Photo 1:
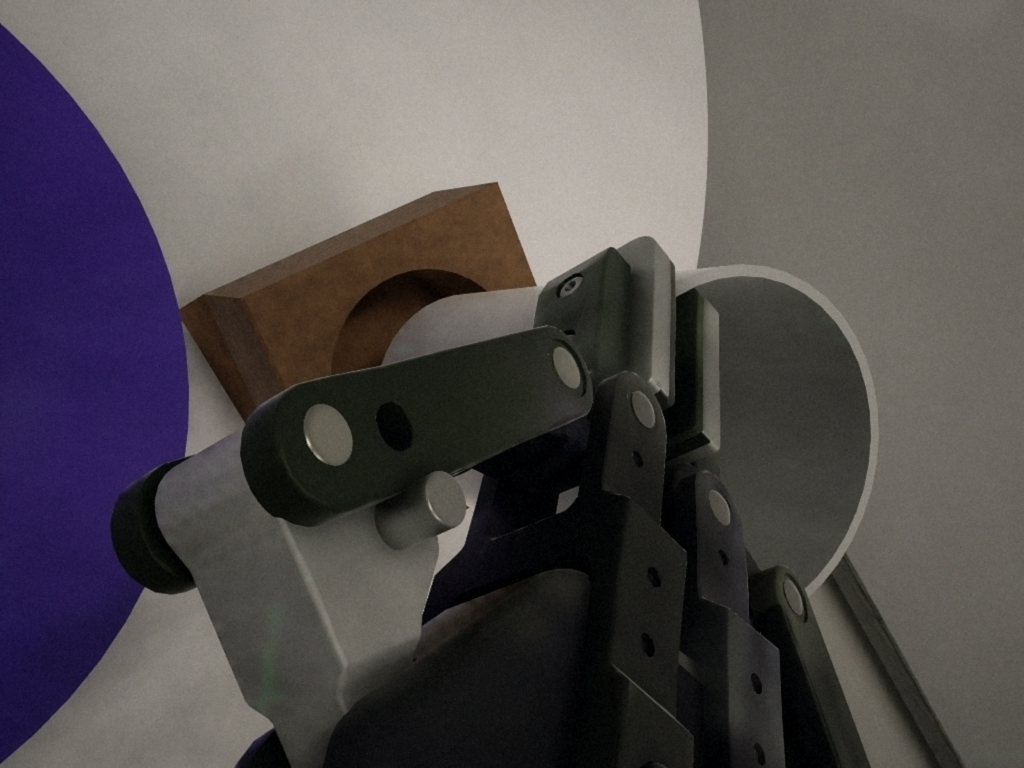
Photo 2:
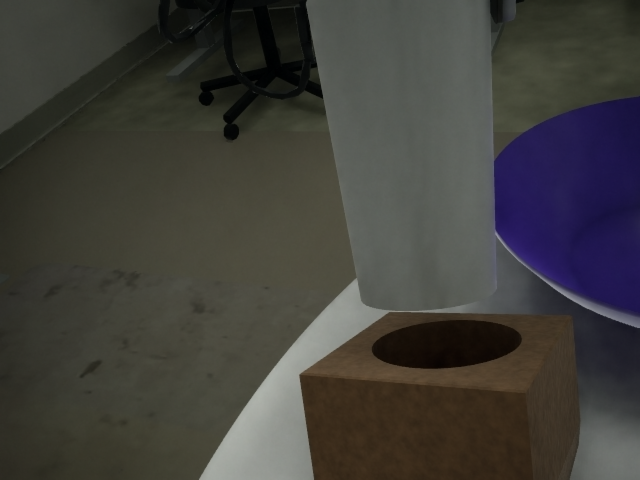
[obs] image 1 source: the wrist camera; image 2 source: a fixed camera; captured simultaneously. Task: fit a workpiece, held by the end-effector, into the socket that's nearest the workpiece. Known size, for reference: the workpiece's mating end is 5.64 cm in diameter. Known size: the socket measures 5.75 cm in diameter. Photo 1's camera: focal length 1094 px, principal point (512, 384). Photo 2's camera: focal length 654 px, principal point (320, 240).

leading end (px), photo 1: (469, 391)
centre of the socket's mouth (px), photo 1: (429, 371)
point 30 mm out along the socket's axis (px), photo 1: (475, 381)
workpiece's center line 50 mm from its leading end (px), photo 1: (562, 413)
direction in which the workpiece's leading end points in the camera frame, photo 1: [-0.46, -0.09, 0.89]
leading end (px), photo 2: (427, 292)
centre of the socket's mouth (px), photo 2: (445, 341)
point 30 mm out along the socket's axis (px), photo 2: (436, 266)
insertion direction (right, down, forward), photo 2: [0.13, 0.98, 0.14]
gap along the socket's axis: 20.2 mm
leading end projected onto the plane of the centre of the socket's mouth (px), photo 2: (433, 342)
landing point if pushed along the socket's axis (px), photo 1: (438, 384)
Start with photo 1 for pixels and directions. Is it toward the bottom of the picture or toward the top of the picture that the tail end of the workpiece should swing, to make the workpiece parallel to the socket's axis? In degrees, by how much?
0°
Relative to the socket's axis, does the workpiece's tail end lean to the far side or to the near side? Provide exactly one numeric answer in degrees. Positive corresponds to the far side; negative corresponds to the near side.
0
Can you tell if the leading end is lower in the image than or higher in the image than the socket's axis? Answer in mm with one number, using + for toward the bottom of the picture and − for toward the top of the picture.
+2.9
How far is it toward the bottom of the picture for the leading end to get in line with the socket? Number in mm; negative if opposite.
-2.9
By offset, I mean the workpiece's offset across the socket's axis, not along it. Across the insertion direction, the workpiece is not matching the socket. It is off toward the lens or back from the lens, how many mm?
Back from the lens, 3.6 mm.
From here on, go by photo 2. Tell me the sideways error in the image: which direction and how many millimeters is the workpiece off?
Left, 4.6 mm
